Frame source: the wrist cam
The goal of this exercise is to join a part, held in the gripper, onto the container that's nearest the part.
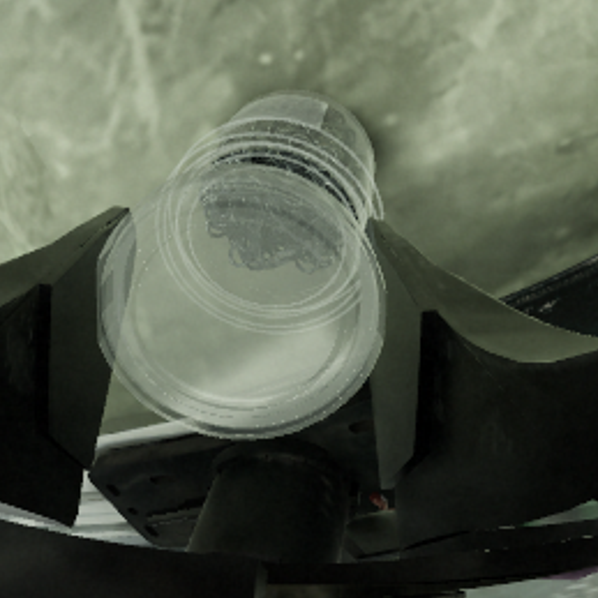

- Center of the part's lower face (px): (240, 297)
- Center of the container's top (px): (264, 242)
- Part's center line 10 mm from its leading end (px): (237, 317)
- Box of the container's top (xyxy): [174, 153, 360, 319]
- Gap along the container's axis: 28.9 mm
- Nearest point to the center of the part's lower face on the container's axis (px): (238, 307)
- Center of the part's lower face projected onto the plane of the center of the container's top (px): (266, 233)

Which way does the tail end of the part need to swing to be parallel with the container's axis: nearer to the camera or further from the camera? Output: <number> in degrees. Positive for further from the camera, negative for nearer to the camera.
+13

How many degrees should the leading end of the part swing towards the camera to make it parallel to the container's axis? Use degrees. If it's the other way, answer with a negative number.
+13

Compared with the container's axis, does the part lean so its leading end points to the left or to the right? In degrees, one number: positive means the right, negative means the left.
-5

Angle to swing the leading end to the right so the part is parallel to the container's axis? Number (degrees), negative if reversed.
+5

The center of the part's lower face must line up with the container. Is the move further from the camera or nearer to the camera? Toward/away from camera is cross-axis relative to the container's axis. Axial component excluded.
Further

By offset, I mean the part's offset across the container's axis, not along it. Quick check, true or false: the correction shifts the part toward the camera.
False
